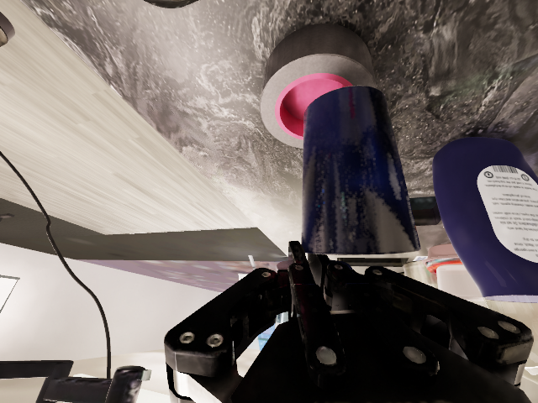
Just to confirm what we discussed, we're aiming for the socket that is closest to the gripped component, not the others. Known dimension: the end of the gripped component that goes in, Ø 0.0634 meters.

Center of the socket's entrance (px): (315, 112)
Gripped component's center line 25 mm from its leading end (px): (345, 140)
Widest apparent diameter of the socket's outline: 75 px
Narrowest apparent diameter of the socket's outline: 58 px
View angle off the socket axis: 42 degrees
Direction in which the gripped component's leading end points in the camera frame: [-0.04, -0.99, 0.15]
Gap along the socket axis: 21.9 mm
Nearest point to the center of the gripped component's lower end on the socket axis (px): (316, 130)
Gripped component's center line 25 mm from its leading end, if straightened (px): (344, 133)
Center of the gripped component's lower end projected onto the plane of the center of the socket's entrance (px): (340, 90)
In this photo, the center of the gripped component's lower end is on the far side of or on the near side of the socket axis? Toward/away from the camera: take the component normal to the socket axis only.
Near side
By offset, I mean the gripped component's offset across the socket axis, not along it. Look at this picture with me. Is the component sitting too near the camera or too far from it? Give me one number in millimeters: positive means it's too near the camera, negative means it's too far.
+18.2 mm
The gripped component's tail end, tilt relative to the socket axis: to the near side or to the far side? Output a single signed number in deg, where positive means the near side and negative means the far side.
-19
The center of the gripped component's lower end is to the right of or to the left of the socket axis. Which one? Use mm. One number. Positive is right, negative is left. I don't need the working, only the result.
21.8
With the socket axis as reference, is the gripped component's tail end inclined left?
No
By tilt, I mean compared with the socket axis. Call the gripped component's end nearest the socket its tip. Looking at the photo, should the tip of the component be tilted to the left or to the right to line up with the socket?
To the right.
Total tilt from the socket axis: 19 degrees
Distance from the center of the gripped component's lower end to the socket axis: 28.4 mm
